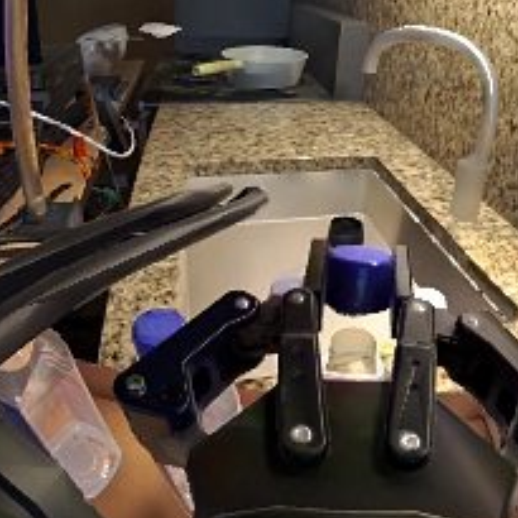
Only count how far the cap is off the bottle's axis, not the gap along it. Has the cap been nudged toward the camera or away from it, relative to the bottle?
Toward it
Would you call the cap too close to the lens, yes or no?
Yes
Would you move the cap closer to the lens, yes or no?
No
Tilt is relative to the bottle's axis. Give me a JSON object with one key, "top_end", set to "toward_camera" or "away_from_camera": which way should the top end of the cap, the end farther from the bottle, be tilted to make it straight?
{"top_end": "toward_camera"}
